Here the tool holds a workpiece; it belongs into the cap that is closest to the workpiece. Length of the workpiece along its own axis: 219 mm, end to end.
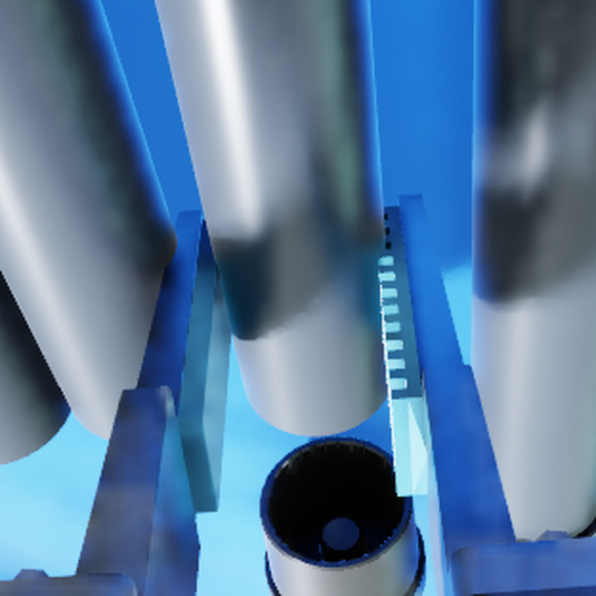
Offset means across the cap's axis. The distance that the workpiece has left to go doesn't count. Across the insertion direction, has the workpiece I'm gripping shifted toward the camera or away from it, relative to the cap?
It has shifted away from the camera.

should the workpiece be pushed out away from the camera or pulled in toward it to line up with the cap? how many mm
pulled in toward the camera, 1.7 mm

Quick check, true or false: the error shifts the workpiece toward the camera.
False
